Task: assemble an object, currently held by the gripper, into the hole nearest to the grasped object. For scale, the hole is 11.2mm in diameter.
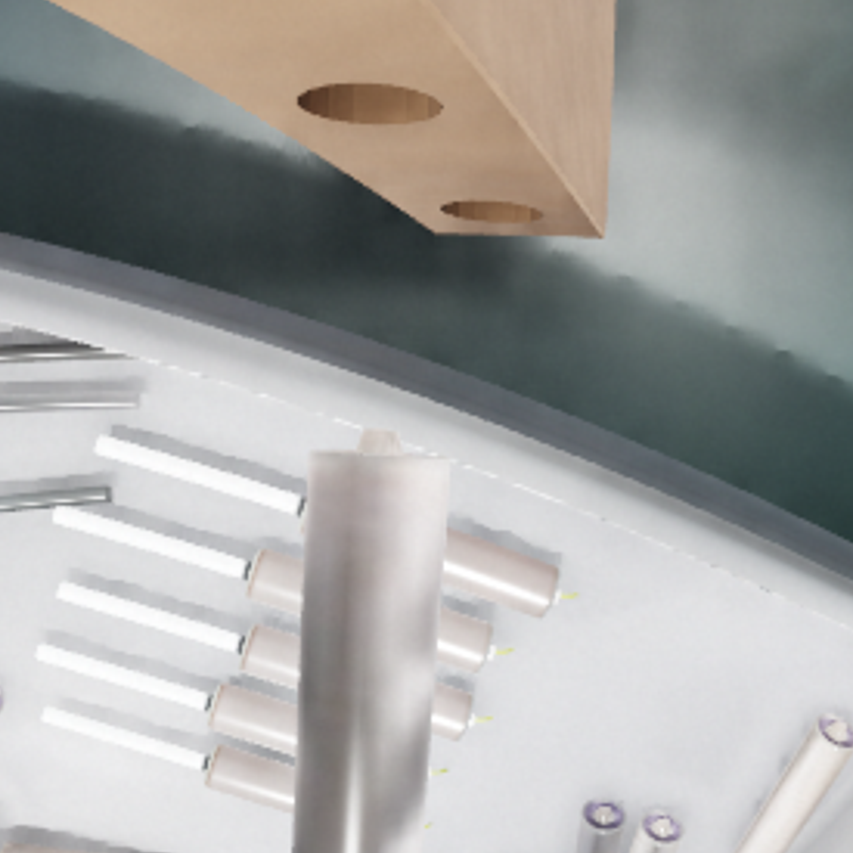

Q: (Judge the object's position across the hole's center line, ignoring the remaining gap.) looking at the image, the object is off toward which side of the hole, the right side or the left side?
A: the right side

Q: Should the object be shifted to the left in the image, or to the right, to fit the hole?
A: It should be shifted to the left.

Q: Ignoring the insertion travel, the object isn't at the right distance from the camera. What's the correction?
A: Move it farther from the camera.
